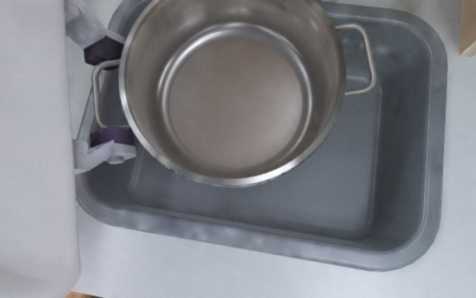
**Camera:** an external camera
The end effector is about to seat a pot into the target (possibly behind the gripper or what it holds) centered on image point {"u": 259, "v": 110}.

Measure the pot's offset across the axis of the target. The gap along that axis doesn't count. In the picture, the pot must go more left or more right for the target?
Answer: More right
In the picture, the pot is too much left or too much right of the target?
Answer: Too much left
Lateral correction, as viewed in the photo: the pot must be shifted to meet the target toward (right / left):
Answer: Right
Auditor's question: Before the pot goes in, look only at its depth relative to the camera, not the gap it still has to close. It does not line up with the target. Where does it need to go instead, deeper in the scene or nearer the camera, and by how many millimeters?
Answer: Nearer the camera, 5.3 mm
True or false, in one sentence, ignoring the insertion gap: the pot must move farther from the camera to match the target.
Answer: False, it must not move farther from the camera.
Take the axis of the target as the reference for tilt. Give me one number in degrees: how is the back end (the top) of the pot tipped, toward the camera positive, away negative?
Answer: +5°
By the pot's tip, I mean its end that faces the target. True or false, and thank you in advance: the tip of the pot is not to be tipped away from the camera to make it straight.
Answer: True
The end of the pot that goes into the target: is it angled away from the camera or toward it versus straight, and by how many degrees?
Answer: Away from the camera, 5°
